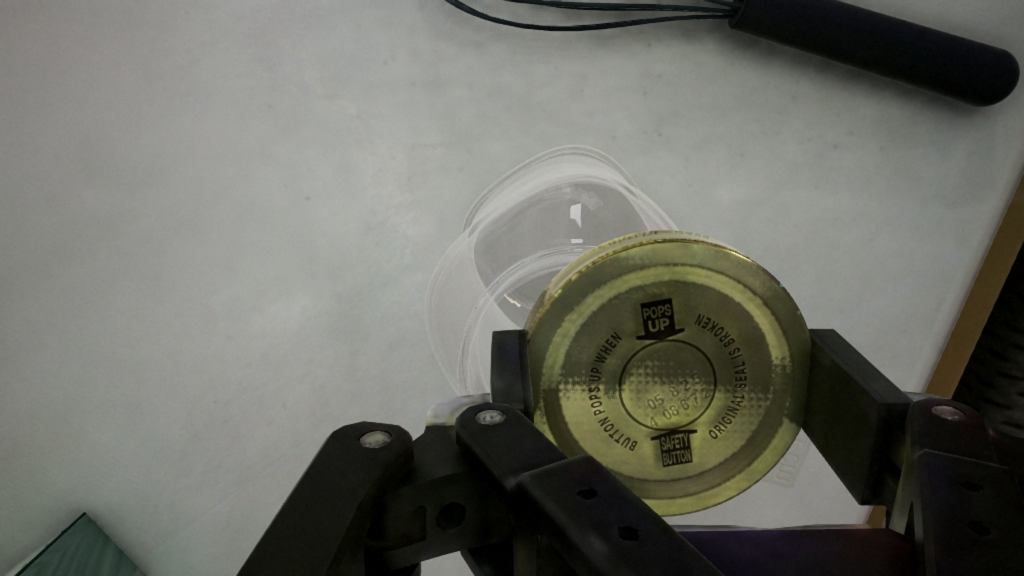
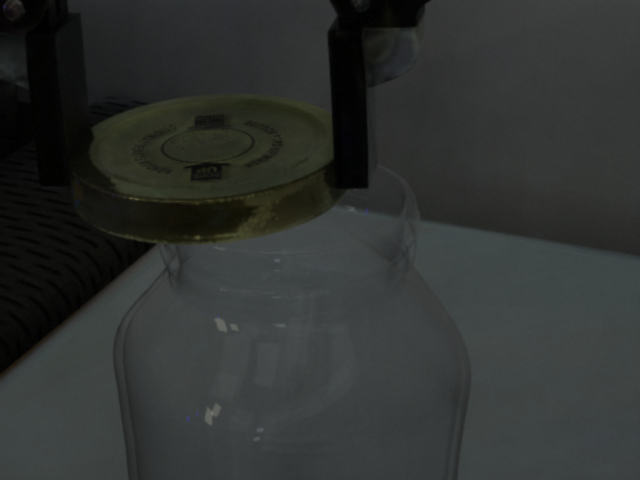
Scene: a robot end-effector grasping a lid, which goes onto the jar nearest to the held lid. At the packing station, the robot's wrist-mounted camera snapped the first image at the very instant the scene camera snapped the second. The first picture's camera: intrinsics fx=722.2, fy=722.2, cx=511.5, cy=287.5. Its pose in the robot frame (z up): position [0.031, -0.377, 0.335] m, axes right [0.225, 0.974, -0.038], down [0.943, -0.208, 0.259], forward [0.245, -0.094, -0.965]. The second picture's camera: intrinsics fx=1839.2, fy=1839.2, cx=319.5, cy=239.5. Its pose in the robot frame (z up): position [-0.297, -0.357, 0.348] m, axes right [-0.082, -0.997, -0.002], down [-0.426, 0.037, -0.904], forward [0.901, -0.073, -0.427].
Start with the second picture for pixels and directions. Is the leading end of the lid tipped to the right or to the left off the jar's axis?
right

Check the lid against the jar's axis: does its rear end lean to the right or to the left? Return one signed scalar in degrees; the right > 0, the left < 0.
-3

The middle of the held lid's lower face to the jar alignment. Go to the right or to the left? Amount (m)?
right, 0.017 m

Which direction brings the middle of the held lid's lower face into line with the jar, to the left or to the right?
right

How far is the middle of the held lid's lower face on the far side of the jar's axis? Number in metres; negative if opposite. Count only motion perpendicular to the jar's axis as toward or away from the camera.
-0.001

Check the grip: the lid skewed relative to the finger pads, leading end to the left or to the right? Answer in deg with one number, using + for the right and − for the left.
0

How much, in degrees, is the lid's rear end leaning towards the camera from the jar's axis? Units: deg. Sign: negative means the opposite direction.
0

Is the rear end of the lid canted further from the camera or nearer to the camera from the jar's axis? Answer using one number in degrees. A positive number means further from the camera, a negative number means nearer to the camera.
0
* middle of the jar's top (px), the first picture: (582, 380)
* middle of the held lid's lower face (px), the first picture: (656, 368)
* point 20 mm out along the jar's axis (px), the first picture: (588, 415)
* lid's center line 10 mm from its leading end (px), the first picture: (666, 385)
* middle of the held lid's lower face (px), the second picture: (212, 185)
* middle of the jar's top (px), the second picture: (287, 195)
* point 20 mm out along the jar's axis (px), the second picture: (286, 116)
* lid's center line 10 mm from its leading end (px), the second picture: (209, 145)
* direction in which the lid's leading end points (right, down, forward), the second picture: [0.06, 0.90, 0.42]
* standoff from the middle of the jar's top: 0.004 m
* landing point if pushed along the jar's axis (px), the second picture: (213, 199)
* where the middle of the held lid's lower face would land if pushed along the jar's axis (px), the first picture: (654, 362)
